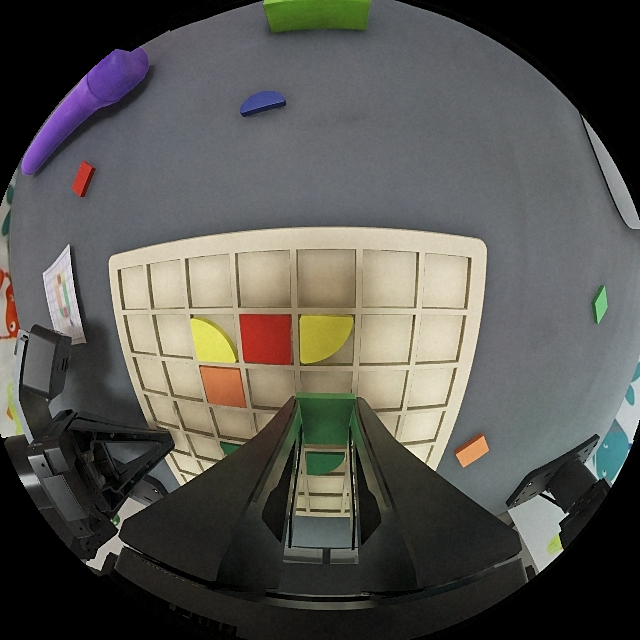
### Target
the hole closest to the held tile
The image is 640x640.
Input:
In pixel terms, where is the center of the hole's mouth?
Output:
[326, 393]
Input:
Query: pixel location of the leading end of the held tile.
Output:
[324, 416]
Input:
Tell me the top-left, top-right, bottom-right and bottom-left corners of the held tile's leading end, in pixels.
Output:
[295, 391], [355, 392], [351, 438], [297, 436]
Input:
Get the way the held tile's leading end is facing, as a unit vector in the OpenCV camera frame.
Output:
[0.04, -0.20, 0.98]
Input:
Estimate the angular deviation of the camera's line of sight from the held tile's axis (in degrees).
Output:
35°
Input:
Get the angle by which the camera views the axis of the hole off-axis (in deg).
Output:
33°
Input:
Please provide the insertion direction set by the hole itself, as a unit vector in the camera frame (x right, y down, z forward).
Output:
[0.05, -0.26, 0.96]
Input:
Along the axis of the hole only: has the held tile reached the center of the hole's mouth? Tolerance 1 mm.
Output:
no
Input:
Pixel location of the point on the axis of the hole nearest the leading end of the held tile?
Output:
[325, 421]
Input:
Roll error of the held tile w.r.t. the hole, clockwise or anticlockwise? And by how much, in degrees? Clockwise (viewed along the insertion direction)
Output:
clockwise, 1°
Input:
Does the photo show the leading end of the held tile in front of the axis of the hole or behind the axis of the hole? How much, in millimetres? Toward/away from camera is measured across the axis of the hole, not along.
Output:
in front, 2.4 mm
